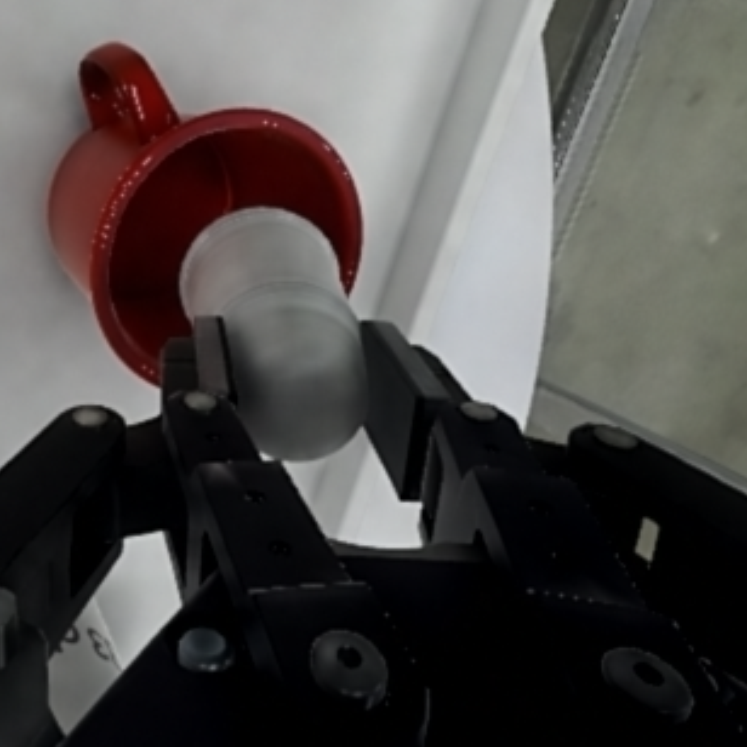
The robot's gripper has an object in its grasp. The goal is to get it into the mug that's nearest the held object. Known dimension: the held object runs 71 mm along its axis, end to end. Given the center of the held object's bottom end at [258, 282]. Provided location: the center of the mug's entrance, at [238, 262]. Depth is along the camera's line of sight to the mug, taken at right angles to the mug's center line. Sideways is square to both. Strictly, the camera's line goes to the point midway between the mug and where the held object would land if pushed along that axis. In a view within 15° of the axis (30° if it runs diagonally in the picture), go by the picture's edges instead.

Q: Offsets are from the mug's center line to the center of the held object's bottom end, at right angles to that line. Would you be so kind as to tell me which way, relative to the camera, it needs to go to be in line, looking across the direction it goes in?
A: Toward the camera
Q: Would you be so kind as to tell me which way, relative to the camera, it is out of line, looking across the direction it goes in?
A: Away from the camera
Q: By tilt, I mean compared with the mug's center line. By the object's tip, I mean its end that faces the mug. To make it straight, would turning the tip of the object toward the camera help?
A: Yes
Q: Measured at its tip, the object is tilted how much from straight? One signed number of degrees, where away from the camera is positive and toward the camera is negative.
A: +17°
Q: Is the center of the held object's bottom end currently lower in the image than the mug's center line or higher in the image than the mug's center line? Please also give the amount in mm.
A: 2.2 mm lower
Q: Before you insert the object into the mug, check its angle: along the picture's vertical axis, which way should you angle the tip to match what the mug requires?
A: Down
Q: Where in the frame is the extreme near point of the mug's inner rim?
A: [130, 198]
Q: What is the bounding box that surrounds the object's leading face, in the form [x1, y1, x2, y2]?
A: [179, 206, 337, 352]
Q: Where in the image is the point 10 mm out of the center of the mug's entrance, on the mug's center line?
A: [255, 271]
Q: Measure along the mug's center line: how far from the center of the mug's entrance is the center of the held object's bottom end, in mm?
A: 9.8 mm
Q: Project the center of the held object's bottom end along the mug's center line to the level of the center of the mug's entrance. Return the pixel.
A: [241, 272]
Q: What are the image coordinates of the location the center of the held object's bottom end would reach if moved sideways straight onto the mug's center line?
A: [254, 271]
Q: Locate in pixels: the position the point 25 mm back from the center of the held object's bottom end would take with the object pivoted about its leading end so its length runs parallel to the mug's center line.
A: [306, 311]
